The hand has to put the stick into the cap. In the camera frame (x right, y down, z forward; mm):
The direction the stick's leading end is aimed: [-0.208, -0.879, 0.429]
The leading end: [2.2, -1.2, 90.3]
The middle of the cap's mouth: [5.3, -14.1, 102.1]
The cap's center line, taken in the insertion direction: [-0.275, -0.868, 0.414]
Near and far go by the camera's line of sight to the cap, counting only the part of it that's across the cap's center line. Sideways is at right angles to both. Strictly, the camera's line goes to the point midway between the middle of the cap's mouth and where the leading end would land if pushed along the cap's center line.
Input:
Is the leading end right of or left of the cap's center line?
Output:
Left

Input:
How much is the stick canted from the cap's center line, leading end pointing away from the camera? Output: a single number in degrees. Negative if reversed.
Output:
+1

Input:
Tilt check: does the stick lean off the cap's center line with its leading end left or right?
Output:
Right

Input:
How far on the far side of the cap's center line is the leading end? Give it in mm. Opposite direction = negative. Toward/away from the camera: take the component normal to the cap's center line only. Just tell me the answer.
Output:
-6.4
